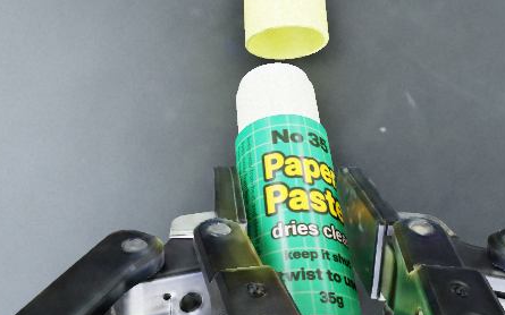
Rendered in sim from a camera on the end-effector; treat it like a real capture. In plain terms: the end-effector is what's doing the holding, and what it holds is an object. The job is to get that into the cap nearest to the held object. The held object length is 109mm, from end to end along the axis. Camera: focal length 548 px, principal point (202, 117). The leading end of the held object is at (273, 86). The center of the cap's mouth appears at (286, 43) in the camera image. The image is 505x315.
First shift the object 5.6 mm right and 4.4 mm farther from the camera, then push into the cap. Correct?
Not yet. Tilt the object's back end 3° left and 21° farther from the camera, pivoting on its leading end. Then make that move, and slide it straight in.
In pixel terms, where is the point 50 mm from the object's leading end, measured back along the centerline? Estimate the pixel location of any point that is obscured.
(289, 211)
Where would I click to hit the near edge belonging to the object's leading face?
(270, 62)
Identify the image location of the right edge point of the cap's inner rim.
(324, 40)
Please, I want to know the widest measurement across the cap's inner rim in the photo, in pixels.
76 px
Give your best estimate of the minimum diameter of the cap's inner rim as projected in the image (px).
31 px
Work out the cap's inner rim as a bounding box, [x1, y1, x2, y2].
[249, 26, 324, 57]
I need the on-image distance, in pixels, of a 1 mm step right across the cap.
2.7
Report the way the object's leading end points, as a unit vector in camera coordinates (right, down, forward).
[-0.01, -0.78, 0.62]
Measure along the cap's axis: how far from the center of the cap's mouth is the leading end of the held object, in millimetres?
18.2 mm
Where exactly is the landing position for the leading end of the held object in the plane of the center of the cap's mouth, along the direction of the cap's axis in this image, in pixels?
(271, 39)
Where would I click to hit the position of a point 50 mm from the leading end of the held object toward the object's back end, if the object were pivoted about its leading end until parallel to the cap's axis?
(281, 229)
